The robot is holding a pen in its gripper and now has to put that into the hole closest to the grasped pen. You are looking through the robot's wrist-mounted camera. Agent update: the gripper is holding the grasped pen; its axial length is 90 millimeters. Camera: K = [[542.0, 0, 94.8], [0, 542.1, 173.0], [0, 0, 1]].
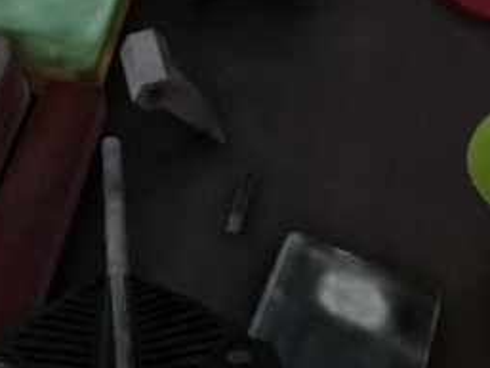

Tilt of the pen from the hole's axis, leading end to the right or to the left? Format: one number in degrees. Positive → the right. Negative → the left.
7

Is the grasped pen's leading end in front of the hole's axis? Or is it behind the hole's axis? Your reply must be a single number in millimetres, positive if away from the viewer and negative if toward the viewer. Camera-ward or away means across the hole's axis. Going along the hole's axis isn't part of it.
3.8

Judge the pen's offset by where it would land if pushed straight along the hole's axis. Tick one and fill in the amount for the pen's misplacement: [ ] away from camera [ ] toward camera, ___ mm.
Away from camera, 3.8 mm

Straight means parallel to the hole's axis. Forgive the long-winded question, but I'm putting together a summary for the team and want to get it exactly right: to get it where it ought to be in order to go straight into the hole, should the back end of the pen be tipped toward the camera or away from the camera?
Away

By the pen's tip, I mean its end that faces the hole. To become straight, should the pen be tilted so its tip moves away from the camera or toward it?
It should be tilted so its tip moves toward the camera.

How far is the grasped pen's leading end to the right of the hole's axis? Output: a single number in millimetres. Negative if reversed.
-20.3

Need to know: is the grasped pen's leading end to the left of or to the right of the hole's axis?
Left

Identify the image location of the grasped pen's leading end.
[111, 141]

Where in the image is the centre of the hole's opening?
[156, 95]

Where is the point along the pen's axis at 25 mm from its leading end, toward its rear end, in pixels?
[114, 200]

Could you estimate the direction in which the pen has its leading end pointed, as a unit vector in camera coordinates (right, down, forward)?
[-0.03, -0.84, 0.55]

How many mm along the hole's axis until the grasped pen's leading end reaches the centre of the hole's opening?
12.1 mm

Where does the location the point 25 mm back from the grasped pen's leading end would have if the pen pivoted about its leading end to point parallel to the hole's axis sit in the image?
[123, 200]

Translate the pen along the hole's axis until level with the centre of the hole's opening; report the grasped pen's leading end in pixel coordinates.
[105, 115]

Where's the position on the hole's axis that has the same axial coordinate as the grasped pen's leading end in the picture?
[164, 121]
